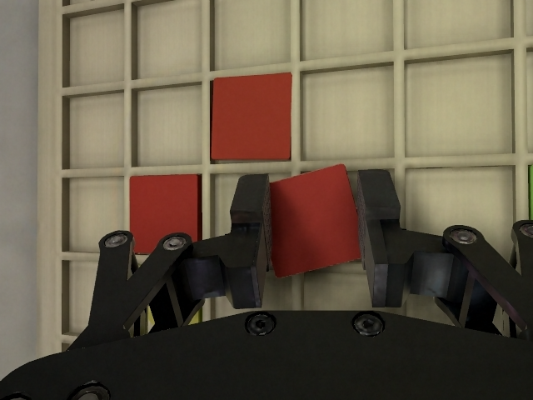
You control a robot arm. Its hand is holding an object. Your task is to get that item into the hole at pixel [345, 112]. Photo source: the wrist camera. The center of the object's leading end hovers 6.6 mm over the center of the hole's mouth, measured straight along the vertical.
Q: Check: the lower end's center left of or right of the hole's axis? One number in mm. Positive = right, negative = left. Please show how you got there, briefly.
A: Lower end at (309, 220), hole at (345, 112)
Gap along the axis ≈ 6.6 mm
Pushed straight in, it lands at (314, 219)
Its miss has a component of 31.0 px left
Scale that way ≈ 3.47 px/mm
Offset = 31.0 / 3.47 = 8.9 mm
=> -8.9
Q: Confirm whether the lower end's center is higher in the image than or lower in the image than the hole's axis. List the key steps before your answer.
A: Lower end at (309, 220), hole at (345, 112)
Gap along the axis ≈ 6.6 mm
Pushed straight in, it lands at (314, 219)
Its miss has a component of 105.7 px down in the image
Scale that way ≈ 3.49 px/mm
Offset = 105.7 / 3.49 = 30.3 mm
=> lower
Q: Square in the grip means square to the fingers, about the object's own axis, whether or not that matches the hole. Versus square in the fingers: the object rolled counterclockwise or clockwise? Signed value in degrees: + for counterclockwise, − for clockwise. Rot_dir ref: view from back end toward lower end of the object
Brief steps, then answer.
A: Across its lower end, its midline runs from (264, 231) to (355, 208)
Square in the fingers, that would run from (263, 221) to (357, 218)
So it's rolled about 13° counterclockwise
=> 13
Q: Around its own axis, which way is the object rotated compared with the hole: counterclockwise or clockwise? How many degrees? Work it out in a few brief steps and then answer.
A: Across its lower end, its midline runs from (264, 231) to (355, 208)
Matched to the hole, that would run from (263, 220) to (357, 219)
So it's rolled about 14° counterclockwise
=> counterclockwise, 14°
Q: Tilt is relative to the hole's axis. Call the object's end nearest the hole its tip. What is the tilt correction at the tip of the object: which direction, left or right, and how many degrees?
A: Right, 12°
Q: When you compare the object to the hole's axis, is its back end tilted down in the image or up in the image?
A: down
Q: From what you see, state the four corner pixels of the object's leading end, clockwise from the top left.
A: (252, 187), (343, 162), (367, 253), (277, 275)
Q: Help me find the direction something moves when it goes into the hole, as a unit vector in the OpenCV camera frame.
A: [0.32, 0.01, 0.95]
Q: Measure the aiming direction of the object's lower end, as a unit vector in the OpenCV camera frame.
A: [0.11, -0.12, 0.99]
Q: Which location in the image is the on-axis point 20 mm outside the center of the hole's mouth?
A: (333, 96)
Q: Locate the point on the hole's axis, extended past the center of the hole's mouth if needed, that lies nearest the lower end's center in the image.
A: (341, 108)
